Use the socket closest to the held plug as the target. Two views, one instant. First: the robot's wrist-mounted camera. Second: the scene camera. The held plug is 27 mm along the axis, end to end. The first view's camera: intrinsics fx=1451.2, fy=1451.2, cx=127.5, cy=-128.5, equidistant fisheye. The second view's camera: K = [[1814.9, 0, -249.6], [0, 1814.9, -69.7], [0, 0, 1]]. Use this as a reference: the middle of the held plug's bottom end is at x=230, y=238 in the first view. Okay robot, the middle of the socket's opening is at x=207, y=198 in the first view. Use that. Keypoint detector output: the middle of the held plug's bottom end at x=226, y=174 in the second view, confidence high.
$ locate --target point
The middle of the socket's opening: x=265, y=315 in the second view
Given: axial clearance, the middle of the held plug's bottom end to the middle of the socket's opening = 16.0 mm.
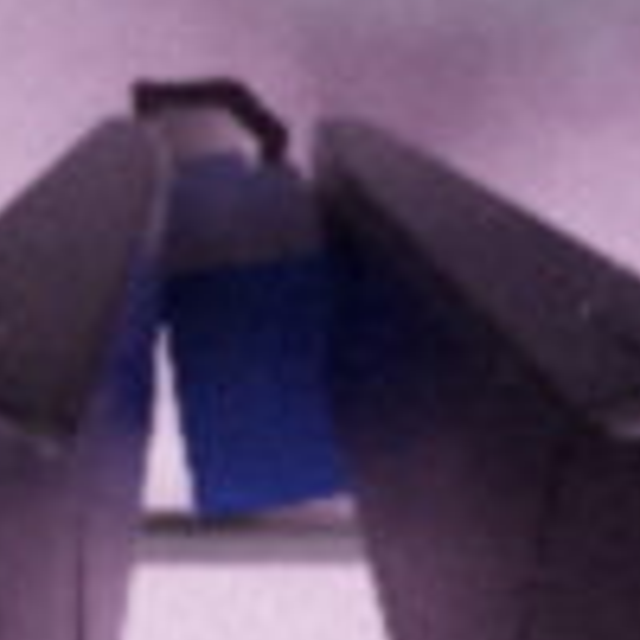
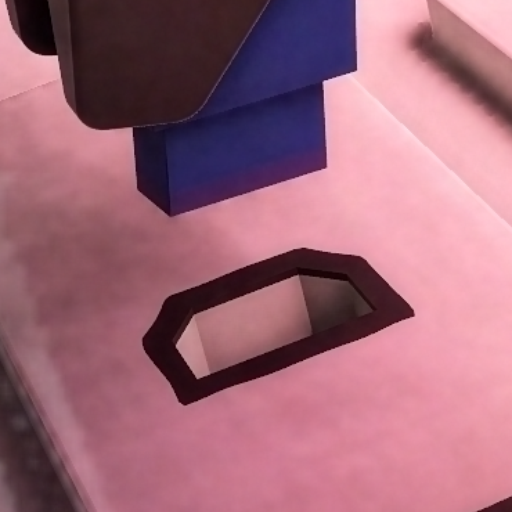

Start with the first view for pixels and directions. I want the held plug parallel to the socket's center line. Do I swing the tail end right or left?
Left
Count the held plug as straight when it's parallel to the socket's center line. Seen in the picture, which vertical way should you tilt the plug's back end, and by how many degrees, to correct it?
Up, 10.8°
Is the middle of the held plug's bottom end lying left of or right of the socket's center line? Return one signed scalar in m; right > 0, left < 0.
0.0016
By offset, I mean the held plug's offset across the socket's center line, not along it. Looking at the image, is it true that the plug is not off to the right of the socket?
No
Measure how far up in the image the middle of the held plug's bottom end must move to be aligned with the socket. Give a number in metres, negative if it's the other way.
0.0002
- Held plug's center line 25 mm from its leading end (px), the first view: x=256, y=381
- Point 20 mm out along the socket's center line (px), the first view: x=213, y=248
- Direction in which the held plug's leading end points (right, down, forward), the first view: [-0.01, -0.18, 0.98]
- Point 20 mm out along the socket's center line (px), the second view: x=222, y=148
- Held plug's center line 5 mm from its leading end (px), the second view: x=223, y=127
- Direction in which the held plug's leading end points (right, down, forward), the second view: [0.14, 0.93, 0.35]
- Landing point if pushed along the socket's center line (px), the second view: x=259, y=305
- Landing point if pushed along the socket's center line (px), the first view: x=223, y=200
